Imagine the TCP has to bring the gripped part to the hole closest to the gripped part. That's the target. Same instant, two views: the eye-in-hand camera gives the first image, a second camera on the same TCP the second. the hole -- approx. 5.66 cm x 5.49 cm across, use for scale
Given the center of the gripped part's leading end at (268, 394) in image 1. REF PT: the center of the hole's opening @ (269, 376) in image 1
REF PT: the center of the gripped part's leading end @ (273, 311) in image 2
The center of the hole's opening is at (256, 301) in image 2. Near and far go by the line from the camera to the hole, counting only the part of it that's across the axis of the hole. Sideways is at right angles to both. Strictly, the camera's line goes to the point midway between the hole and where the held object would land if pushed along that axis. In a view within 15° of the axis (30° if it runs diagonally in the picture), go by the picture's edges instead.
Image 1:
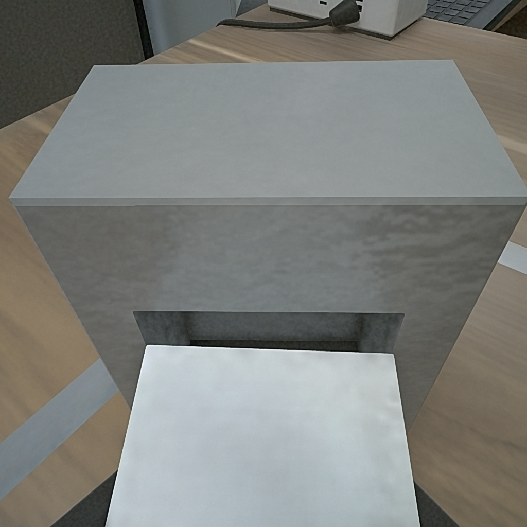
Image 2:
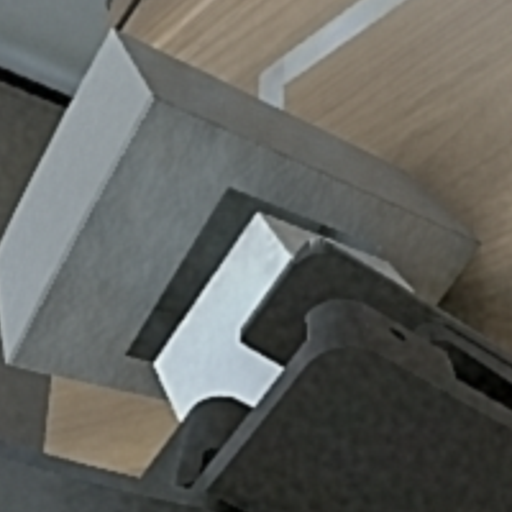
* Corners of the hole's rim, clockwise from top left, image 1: (131, 310), (405, 313), (367, 423), (176, 420)
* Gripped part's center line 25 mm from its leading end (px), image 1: (264, 501)
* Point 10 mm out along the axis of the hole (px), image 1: (268, 415)
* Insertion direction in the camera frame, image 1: [0.03, -0.74, 0.67]
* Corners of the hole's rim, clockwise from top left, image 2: (228, 186), (381, 247), (279, 390), (124, 355)
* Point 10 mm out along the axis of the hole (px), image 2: (269, 323)
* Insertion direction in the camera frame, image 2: [-0.39, -0.46, 0.80]
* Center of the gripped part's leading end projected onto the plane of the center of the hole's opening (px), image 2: (271, 306)
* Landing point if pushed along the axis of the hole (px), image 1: (268, 386)
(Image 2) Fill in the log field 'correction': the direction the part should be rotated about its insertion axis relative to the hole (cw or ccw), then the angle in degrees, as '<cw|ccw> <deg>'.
ccw 2
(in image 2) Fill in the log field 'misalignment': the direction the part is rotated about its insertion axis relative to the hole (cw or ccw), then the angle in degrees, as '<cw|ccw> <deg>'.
cw 2
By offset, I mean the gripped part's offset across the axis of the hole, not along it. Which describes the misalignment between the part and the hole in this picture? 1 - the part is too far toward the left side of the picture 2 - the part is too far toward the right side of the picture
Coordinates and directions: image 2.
2
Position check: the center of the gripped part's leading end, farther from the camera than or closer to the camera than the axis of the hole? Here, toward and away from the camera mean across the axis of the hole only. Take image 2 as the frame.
Farther
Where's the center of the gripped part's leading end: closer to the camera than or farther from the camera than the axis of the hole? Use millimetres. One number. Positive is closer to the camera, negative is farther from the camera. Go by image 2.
-4.7
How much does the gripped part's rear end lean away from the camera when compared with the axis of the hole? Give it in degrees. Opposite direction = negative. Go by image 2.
4
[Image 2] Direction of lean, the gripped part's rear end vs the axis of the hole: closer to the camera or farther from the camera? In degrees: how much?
Farther, 4°
